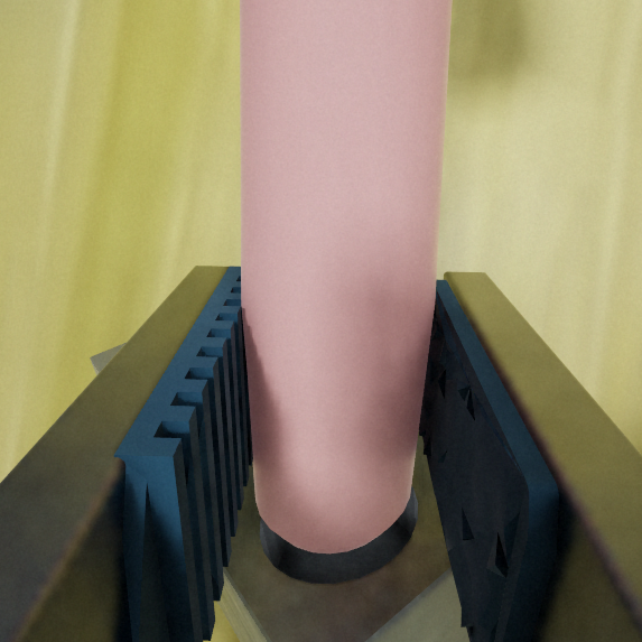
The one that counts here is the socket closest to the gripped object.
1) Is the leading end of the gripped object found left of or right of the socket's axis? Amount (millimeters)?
0.5 mm left
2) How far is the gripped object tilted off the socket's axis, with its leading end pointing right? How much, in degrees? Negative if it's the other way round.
-6.9
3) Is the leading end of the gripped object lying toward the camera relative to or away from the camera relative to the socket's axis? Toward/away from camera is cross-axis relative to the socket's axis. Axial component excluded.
toward
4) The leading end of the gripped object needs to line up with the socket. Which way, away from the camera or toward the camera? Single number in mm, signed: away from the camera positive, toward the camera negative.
1.8
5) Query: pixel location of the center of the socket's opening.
[338, 511]
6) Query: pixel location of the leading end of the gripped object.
[333, 501]
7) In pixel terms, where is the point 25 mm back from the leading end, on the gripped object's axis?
[335, 364]
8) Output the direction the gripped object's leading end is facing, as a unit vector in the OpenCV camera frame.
[0.00, 0.89, 0.45]
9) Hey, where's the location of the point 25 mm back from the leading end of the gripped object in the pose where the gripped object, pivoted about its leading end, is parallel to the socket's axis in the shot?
[312, 368]
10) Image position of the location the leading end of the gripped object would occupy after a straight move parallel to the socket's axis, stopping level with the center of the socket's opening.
[336, 521]
